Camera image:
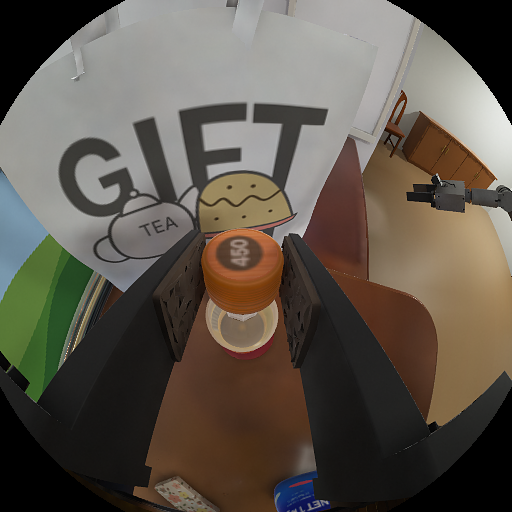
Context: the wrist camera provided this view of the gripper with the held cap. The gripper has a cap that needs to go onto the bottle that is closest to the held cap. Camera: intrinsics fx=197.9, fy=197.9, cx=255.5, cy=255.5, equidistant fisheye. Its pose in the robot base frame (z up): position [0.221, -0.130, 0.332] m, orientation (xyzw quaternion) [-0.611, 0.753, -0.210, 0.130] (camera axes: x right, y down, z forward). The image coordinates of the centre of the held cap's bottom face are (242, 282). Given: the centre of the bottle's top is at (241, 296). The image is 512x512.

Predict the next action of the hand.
Swing the cap's upper end 16° toward the viewer, pivoting on its leading end. Move the cap 5.0 mm away from the viewer. Then guide it straight on.
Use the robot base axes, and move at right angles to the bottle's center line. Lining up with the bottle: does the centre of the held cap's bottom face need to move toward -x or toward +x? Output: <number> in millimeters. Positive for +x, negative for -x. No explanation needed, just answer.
5.1
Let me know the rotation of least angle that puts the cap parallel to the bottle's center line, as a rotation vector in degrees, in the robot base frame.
[-3, -15, 0]
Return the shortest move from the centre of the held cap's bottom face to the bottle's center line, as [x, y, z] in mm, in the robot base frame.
[5.1, -0.1, 0.0]
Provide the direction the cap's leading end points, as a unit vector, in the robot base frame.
[-0.27, 0.05, -0.96]
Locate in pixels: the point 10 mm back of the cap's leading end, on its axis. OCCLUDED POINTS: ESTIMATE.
(242, 267)
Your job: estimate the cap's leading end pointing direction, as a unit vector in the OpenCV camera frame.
[-0.05, 0.69, 0.72]
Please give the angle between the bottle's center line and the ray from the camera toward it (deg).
16°
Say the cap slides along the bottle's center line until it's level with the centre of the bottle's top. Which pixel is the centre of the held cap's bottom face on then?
(242, 304)
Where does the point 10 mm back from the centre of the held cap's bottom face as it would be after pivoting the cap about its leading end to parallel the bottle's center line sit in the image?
(242, 273)
